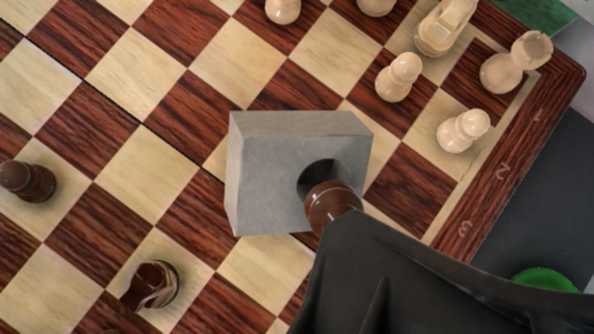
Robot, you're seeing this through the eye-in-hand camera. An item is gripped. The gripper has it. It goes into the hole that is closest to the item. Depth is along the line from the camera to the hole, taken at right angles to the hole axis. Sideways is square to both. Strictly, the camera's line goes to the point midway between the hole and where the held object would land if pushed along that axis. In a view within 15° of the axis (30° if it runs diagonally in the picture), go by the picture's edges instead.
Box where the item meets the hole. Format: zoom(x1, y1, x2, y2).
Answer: zoom(260, 130, 380, 250)
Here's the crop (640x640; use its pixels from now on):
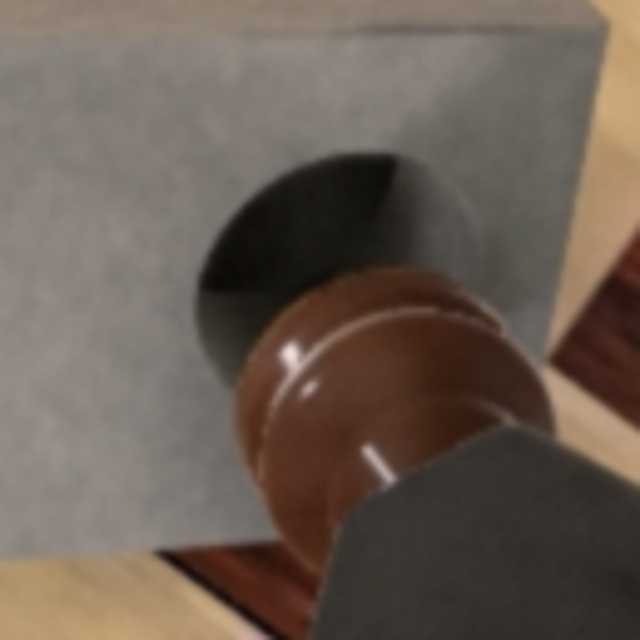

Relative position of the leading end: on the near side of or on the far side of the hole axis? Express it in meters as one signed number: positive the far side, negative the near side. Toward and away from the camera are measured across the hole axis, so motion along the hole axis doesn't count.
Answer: 0.000
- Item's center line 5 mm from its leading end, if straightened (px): (406, 447)
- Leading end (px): (376, 401)
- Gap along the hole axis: 0.011 m
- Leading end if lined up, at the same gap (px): (401, 377)
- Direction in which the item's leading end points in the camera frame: [-0.23, -0.39, 0.89]

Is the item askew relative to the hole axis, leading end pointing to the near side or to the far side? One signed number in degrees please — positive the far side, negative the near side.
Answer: 6

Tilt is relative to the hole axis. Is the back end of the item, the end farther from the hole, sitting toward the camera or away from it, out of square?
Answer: Toward the camera
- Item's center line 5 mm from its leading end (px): (401, 441)
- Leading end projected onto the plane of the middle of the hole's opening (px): (318, 311)
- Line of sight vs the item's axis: 32 deg
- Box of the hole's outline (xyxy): [195, 152, 485, 419]
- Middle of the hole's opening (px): (342, 288)
